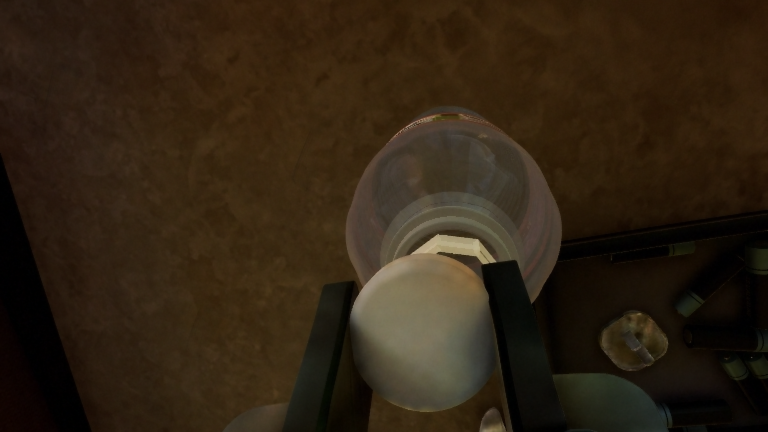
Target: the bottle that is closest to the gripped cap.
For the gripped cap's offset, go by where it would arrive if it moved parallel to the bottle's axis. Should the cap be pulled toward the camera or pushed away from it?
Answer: pulled
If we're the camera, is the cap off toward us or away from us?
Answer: away from us
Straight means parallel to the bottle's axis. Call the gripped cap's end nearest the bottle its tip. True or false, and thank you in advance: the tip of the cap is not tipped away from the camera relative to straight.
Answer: False
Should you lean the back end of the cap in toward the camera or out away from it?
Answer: away
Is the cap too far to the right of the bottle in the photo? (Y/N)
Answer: N
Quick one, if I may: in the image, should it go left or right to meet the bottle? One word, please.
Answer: right
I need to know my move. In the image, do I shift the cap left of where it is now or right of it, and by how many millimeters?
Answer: Right of it, 5.1 mm
